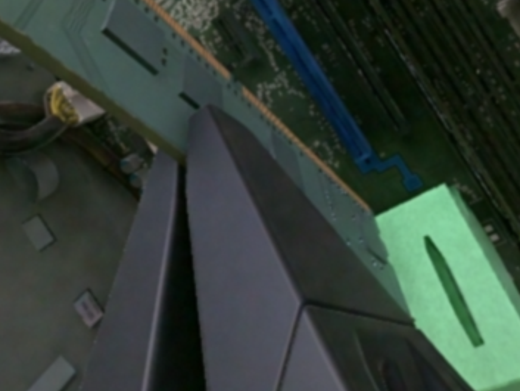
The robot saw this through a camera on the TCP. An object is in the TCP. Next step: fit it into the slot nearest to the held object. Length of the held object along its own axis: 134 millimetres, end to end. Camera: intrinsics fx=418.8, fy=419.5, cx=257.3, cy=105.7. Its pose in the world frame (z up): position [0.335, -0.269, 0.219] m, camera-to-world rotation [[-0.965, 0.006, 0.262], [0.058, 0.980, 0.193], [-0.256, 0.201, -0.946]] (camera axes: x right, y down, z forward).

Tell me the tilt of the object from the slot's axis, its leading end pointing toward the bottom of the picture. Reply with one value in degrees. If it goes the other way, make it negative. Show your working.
Leading end at [389, 260]
50 mm back along its center line: [276, 163]
If it were straight, that would be at [279, 164]
The difference has a component of 2.6 px toward the top of the picture
At about 4.24 px/mm, that's 2.6 / 4.24 = 0.6 mm
Its back end leans asin(0.6 / 50) = 1° that way, so its leading end points toward the bottom of the picture
Answer: 1
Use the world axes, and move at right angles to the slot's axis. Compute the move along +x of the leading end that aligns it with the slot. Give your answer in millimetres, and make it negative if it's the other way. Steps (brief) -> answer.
Move right ≈ 7.2 mm, along [-0.89, -0.45, 0.11]
Move toward the bottom of the picture ≈ 0.0 mm, along [-0.18, 0.55, 0.81]
x: 7.2 × -0.89 + 0.0 × -0.18 = -6.4 mm
Answer: -6.4
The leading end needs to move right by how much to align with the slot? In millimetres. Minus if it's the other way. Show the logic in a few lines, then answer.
Leading end at [389, 260], slot at [449, 285]
Gap along the axis ≈ 24.7 mm
Pushed straight in, it lands at [425, 291]
Its miss has a component of 25.3 px left
Scale that way ≈ 3.53 px/mm
Offset = 25.3 / 3.53 = 7.2 mm
Answer: 7.2
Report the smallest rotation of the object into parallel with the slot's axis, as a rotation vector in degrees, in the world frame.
[0, -1, -1]
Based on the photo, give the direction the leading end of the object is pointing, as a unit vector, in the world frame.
[-0.44, 0.70, -0.56]
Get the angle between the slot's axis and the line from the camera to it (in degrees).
23
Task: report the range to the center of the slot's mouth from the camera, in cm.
14.0 cm
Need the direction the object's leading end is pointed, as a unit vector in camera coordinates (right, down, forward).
[0.61, 0.57, 0.55]
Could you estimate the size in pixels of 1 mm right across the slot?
3.6
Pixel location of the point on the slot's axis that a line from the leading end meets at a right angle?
[416, 252]
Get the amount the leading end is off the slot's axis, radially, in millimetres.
7.2
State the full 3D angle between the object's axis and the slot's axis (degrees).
1
